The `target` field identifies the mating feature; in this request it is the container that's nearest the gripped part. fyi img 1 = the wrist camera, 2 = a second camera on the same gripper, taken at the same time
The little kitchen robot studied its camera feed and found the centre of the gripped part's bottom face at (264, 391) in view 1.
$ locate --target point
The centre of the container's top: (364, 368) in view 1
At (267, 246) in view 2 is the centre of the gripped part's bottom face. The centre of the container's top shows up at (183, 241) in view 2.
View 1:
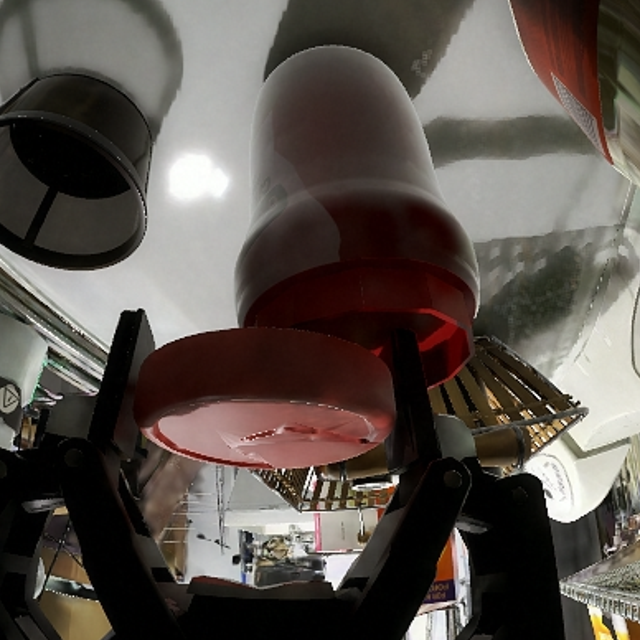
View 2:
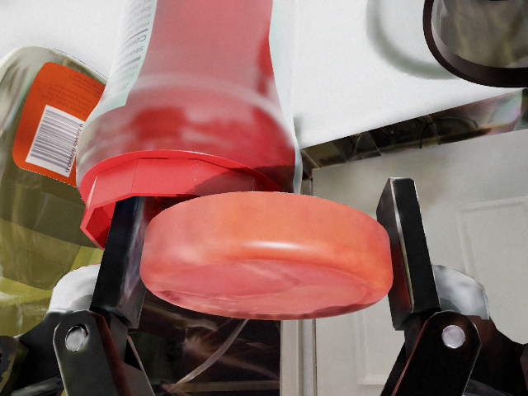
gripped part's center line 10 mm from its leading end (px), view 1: (264, 427)
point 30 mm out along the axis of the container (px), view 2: (169, 346)
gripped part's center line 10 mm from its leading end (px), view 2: (265, 281)
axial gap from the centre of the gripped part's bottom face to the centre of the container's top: 4.0 mm
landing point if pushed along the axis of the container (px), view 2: (267, 232)
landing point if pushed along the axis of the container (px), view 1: (265, 377)

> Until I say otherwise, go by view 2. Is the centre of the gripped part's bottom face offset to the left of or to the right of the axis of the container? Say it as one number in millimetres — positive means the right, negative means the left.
23.7

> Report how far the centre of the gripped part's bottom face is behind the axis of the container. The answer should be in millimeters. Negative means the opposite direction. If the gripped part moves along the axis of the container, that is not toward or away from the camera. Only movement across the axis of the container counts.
-11.1

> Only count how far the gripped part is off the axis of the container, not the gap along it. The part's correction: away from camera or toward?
Away from the camera.

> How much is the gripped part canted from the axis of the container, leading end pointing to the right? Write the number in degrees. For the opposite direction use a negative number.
-0.1

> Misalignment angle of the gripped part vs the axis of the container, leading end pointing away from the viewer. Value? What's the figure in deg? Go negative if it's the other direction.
-1.2

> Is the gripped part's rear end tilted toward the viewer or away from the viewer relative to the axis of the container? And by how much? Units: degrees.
away, 1.2°

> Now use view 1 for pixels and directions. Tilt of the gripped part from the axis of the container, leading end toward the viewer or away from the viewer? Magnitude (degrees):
away, 1.2°
